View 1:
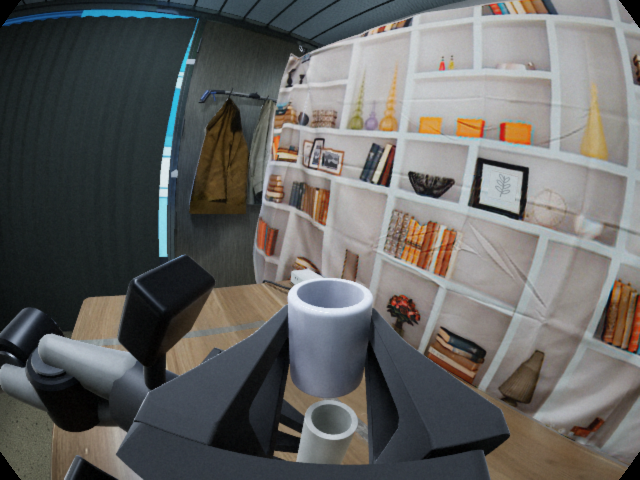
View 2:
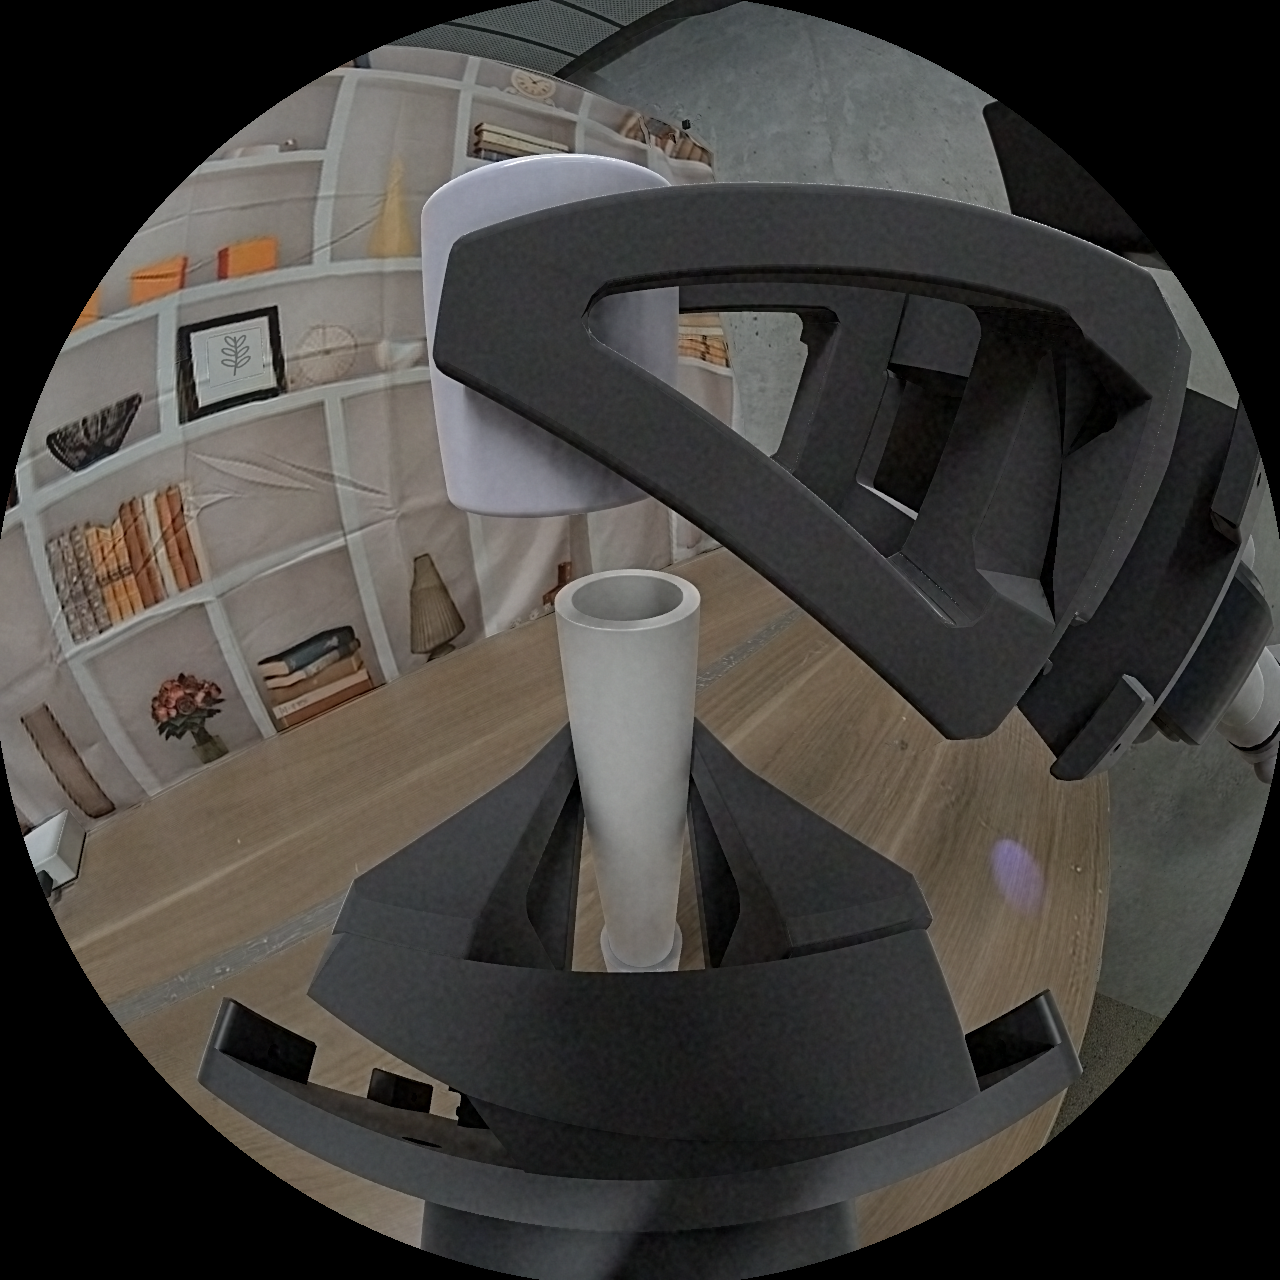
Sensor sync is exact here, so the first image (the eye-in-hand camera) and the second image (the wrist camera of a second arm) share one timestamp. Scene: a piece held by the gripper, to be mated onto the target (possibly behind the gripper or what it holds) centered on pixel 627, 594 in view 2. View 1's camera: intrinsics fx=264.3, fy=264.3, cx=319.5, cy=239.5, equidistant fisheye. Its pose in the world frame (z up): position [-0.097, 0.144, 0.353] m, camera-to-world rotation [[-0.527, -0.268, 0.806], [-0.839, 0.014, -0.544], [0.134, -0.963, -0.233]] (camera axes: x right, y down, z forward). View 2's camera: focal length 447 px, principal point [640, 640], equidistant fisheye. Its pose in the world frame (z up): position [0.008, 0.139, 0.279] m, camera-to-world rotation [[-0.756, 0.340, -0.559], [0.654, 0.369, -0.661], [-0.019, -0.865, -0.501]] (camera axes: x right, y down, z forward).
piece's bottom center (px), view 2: [561, 480]
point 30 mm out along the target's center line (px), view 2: [621, 421]
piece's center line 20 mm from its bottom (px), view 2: [553, 345]
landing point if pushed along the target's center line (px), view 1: [320, 403]
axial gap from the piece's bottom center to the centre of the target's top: 21.9 mm

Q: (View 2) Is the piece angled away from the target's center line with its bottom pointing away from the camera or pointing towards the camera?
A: away
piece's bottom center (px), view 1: [326, 373]
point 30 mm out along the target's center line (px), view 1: [343, 376]
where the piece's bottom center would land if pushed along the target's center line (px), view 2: [573, 613]
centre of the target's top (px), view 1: [331, 418]

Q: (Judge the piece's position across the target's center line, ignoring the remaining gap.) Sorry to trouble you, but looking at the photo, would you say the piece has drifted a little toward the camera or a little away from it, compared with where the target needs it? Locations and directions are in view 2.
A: toward

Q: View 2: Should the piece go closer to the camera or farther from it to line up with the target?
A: Farther
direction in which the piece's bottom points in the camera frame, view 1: [-0.03, 0.97, 0.23]
